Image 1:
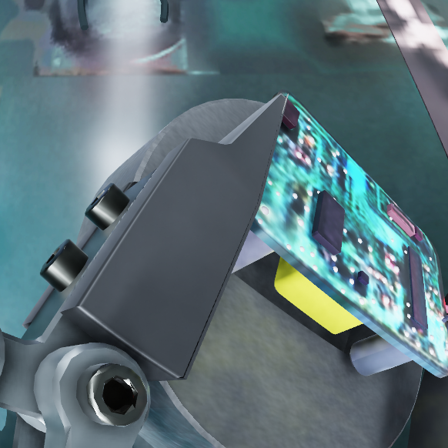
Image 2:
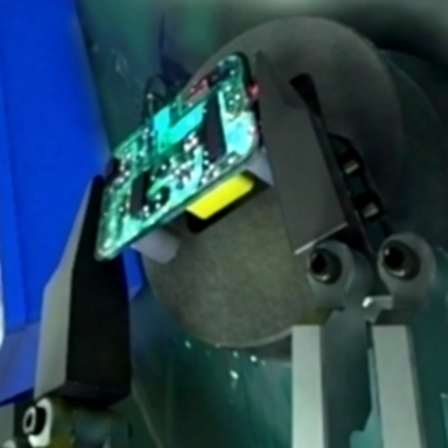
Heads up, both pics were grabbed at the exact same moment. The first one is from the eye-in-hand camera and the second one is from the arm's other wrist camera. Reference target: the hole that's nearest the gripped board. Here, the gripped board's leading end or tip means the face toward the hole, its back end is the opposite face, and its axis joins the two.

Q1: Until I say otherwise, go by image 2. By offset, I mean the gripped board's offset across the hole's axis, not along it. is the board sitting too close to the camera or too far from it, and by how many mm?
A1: too close to the camera, 2 mm
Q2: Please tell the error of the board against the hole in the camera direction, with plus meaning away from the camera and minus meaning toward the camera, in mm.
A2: -2 mm
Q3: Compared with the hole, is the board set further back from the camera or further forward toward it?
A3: Further forward
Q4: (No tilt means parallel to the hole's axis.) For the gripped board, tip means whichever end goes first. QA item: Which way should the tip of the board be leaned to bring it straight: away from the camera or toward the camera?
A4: The tip should be leaned 5° away from the camera.
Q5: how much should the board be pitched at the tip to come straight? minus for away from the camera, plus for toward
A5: -5°
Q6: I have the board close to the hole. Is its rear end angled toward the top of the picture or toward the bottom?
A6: Top
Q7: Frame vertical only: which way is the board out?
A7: Toward the bottom
